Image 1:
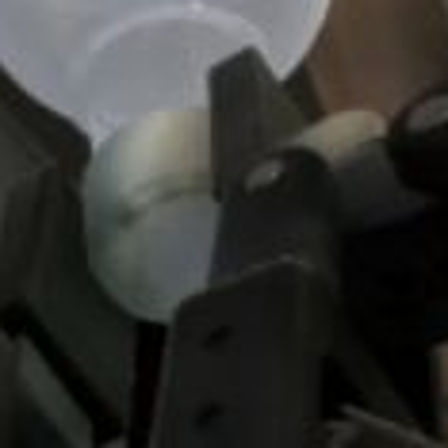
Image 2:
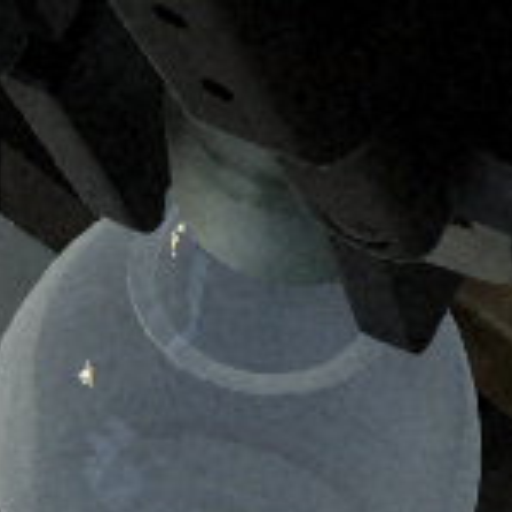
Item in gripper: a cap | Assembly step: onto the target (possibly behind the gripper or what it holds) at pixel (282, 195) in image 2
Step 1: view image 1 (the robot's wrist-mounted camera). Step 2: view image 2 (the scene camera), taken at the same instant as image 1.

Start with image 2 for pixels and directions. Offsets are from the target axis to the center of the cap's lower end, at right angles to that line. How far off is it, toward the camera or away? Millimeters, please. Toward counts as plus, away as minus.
-1.1 mm

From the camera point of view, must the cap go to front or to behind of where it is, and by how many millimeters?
To front, 1.1 mm

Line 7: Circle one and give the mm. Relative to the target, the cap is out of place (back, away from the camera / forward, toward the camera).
Back, away from the camera, 1.1 mm

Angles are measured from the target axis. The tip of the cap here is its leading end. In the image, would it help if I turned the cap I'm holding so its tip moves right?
No

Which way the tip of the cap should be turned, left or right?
It should be turned to the left.

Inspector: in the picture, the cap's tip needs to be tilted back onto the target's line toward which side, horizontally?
Left

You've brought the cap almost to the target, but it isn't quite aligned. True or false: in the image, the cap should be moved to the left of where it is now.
True

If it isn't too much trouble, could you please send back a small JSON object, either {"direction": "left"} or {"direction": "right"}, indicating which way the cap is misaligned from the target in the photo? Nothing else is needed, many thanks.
{"direction": "right"}

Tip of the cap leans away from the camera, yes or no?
Yes

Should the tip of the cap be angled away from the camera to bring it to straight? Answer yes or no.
no

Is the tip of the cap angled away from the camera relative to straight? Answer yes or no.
yes
